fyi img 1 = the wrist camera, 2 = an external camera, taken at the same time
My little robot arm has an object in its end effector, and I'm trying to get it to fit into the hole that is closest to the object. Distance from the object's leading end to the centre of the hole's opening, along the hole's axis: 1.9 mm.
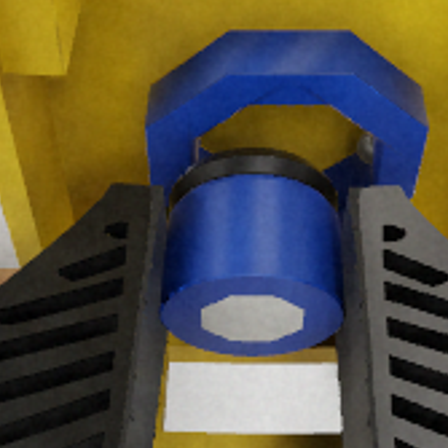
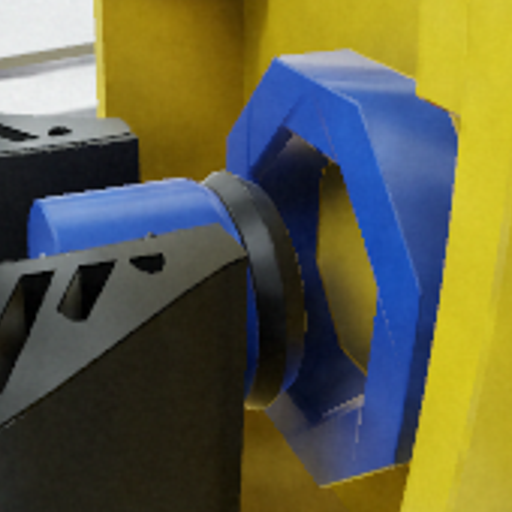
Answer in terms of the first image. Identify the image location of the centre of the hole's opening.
x=284, y=168
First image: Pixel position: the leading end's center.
x=253, y=190
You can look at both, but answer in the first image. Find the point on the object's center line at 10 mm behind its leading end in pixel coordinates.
x=253, y=254
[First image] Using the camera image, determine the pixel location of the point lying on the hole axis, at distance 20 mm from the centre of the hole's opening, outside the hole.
x=287, y=298
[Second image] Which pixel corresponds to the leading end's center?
x=261, y=286
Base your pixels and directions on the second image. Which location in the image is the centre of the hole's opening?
x=300, y=278
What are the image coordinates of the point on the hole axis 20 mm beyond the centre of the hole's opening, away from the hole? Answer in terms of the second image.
x=77, y=316
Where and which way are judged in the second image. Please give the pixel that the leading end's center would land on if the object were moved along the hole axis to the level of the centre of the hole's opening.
x=279, y=282
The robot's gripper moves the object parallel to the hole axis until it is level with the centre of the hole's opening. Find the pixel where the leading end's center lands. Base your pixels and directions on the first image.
x=253, y=179
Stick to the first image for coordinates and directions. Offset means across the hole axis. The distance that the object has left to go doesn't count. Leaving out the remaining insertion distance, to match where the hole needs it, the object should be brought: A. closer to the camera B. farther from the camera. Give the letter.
A
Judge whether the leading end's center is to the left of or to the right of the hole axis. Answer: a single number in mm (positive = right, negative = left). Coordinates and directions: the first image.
-4
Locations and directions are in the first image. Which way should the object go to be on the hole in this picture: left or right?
right
